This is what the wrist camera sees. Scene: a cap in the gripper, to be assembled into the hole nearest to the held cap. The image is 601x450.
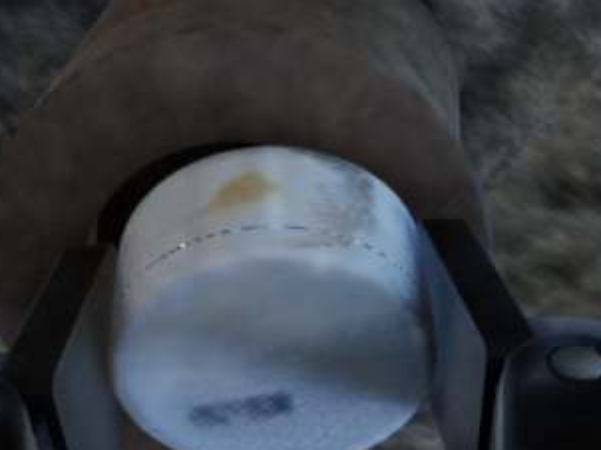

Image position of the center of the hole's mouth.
(234, 285)
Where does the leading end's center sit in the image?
(270, 271)
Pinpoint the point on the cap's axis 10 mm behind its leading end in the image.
(271, 325)
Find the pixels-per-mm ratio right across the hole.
7.0
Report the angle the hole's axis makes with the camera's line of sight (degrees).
30
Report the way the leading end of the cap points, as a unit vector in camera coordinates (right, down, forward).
[-0.07, -0.70, 0.71]
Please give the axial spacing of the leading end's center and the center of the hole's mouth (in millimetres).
5
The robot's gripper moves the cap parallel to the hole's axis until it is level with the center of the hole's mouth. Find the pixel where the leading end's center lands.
(270, 254)
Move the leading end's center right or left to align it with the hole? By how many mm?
5 mm left
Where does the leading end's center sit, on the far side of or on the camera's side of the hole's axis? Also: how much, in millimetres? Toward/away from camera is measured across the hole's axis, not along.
5 mm to the camera's side
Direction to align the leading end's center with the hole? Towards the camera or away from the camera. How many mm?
5 mm away
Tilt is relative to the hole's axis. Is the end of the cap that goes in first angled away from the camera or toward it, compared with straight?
toward
